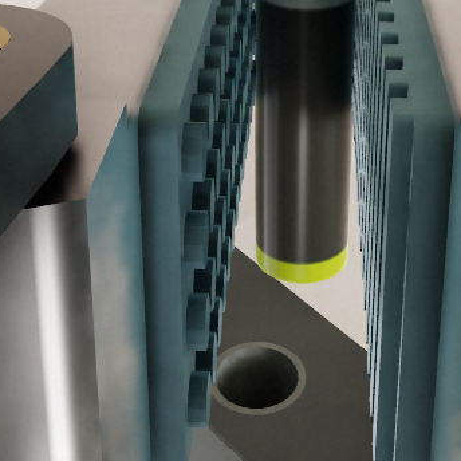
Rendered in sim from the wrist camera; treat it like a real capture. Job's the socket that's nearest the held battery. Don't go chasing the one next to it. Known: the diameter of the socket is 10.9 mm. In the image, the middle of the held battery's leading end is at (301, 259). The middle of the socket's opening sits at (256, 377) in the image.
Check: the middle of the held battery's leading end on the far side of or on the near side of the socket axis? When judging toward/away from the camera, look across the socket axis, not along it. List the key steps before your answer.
Leading end at (301, 259), socket at (256, 377)
Gap along the axis ≈ 28.7 mm
Pushed straight in, it lands at (300, 432)
Its miss has a component of 55.9 px to the near side
Scale that way ≈ 5.9 px/mm
Offset = 55.9 / 5.9 = 9.5 mm
=> near side

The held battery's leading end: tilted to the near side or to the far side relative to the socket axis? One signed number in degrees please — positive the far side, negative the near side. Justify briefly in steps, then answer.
If it were straight, the held battery would be seen about 49° from end-on
It's seen about 53° from end-on
Its tail end leans 53 - 49 = 4° to the far side, so its leading end points to the near side
=> -4

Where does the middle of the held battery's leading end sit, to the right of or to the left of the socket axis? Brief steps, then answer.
Leading end at (301, 259), socket at (256, 377)
Gap along the axis ≈ 28.7 mm
Pushed straight in, it lands at (300, 432)
Its miss has a component of 42.7 px right
Scale that way ≈ 7.75 px/mm
Offset = 42.7 / 7.75 = 5.5 mm
=> right
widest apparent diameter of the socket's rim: 83 px
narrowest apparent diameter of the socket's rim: 61 px
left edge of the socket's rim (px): (215, 377)
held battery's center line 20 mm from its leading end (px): (304, 102)
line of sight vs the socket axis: 43°
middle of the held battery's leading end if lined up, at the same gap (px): (253, 207)
